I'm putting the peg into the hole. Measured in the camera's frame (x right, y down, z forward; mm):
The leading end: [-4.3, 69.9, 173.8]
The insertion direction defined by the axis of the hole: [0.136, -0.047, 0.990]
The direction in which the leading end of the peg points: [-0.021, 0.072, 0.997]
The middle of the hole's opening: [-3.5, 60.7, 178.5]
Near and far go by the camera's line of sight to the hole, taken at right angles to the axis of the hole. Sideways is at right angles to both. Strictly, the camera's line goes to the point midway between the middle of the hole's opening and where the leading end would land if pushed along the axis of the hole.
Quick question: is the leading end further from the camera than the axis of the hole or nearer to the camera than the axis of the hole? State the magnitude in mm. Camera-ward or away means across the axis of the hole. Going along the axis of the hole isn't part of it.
8.5 mm further
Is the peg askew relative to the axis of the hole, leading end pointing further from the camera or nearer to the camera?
Further
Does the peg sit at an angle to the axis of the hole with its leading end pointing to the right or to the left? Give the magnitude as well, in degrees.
6 degrees left
